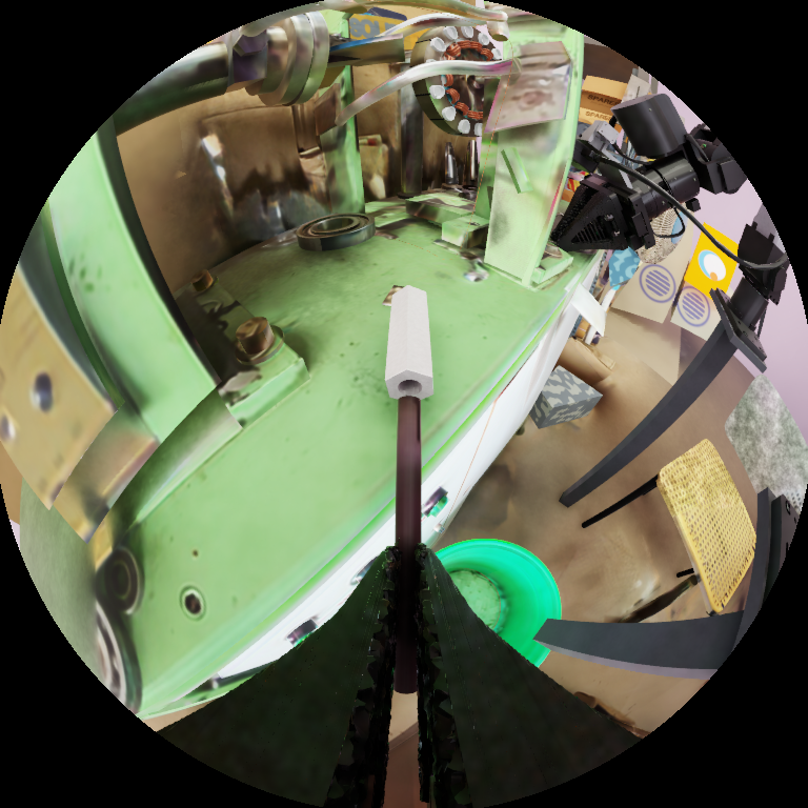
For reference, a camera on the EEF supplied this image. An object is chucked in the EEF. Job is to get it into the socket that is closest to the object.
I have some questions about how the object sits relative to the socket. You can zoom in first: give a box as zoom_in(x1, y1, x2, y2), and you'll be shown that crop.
zoom_in(310, 330, 480, 500)
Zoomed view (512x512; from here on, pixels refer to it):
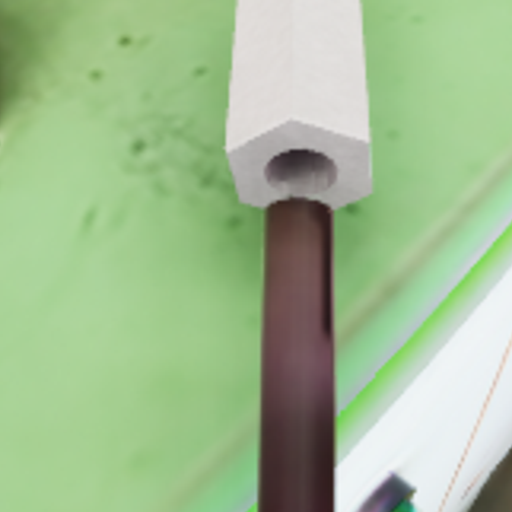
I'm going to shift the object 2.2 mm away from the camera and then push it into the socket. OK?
No. Swing the object's tail end 12° towards the camera, pivoting on its leading end. Then make that move, and guide it straight in.
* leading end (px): (298, 213)
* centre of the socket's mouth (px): (301, 173)
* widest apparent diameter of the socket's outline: 74 px
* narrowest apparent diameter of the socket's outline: 47 px
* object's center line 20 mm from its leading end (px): (297, 394)
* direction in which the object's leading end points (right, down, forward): [0.01, -0.91, 0.42]
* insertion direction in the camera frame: [0.02, -0.80, 0.60]
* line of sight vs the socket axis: 50°
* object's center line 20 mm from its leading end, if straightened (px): (296, 379)
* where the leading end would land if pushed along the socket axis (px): (298, 160)
